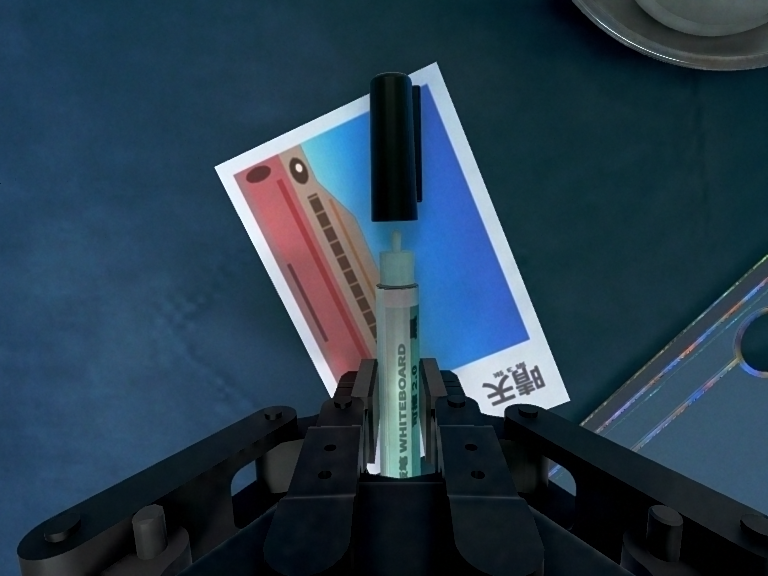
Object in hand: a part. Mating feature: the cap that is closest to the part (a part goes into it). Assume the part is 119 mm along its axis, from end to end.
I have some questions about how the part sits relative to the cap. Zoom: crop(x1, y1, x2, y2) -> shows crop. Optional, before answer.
crop(330, 210, 480, 360)
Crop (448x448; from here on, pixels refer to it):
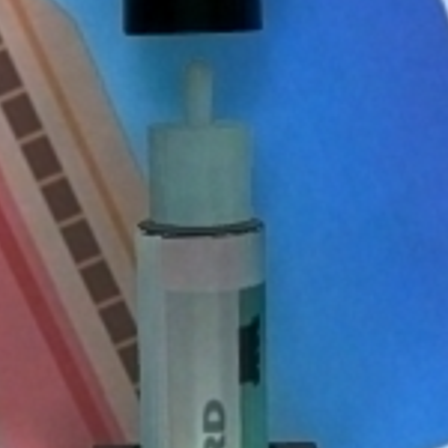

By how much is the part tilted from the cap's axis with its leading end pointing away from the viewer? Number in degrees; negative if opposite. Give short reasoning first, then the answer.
Leading end at (197, 58)
30 mm back along its center line: (202, 304)
If it were straight, that would be at (204, 303)
The difference has a component of 0.1 px toward the viewer
At about 1.93 px/mm, that's 0.1 / 1.93 = 0.1 mm
Its back end leans asin(0.1 / 30) = 0° that way
So: 0

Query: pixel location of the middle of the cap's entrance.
(193, 32)

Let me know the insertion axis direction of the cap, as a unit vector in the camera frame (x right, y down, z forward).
[-0.03, -0.98, -0.18]

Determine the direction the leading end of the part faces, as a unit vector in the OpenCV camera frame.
[-0.02, -0.98, -0.18]

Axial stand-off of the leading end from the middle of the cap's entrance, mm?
3.1 mm

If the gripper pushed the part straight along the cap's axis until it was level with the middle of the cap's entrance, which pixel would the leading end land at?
(197, 32)

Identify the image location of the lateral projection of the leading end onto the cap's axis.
(194, 59)

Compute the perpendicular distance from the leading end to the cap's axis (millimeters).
1.9 mm
